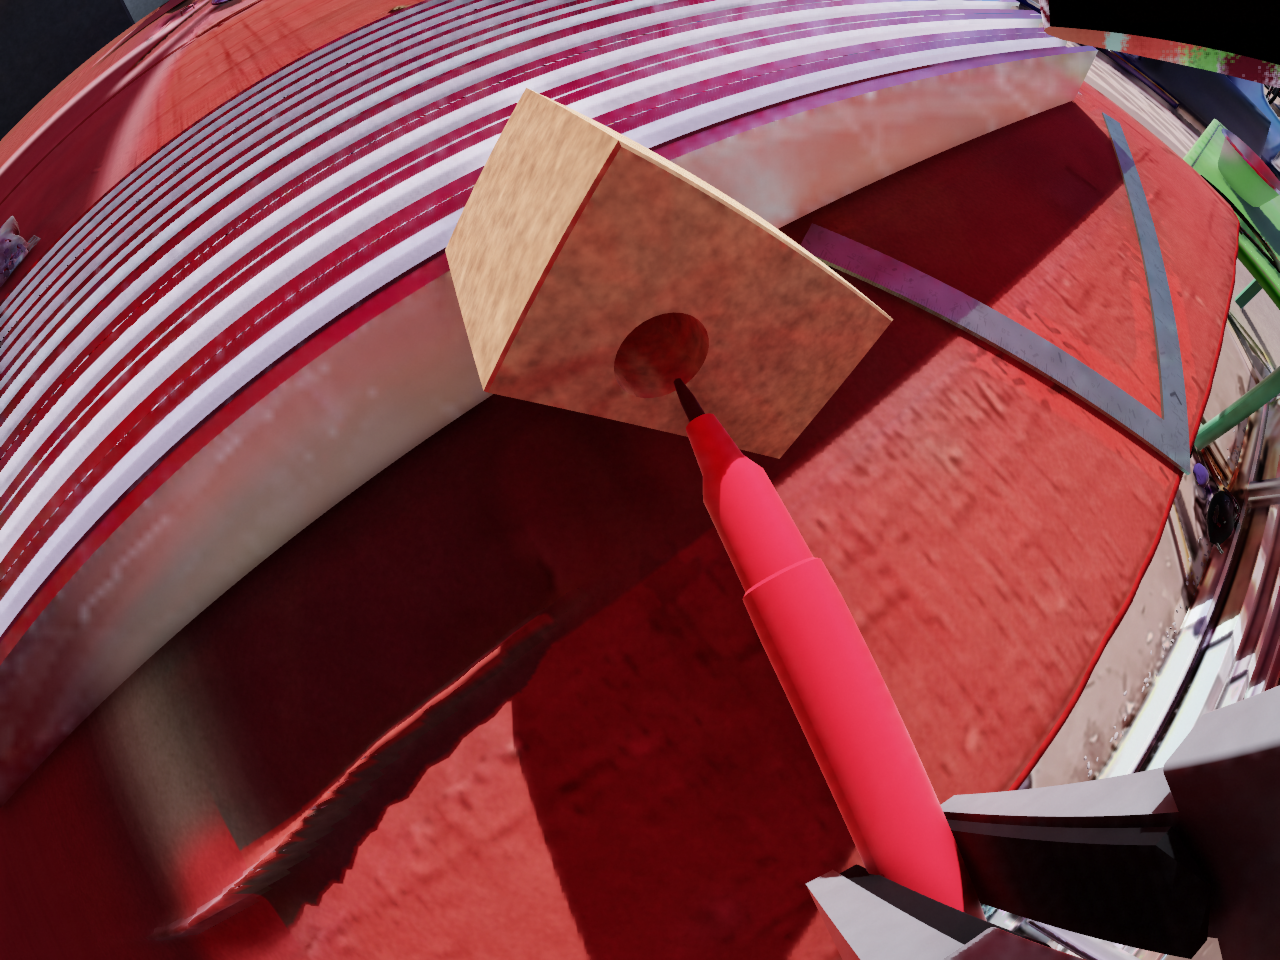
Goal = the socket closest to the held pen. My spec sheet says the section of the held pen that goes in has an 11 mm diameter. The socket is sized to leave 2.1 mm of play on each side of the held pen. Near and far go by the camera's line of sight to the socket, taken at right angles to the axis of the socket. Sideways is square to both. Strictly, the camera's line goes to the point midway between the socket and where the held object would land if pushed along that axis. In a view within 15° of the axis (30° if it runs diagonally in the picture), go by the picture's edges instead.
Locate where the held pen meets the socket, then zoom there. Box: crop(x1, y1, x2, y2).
crop(510, 230, 860, 580)
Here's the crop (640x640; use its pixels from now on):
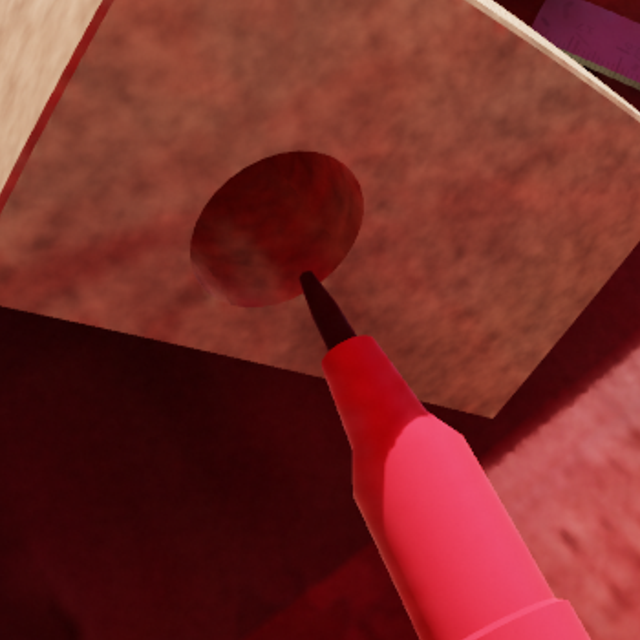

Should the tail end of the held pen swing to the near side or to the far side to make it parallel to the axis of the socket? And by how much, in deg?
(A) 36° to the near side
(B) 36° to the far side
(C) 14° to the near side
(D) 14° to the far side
C

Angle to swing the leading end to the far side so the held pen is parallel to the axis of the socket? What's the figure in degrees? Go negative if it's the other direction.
+14

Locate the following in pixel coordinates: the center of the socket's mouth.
(279, 232)

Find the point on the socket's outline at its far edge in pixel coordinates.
(317, 285)

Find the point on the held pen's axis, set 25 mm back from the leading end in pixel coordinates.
(454, 554)

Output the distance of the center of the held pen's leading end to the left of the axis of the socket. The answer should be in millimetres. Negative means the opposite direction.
+0.3

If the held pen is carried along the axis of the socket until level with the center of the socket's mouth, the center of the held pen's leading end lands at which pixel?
(276, 234)

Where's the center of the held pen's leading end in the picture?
(302, 271)

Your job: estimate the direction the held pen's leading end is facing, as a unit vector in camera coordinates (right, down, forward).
[-0.39, -0.84, 0.38]

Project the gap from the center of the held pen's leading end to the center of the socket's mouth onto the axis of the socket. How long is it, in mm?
5.1 mm
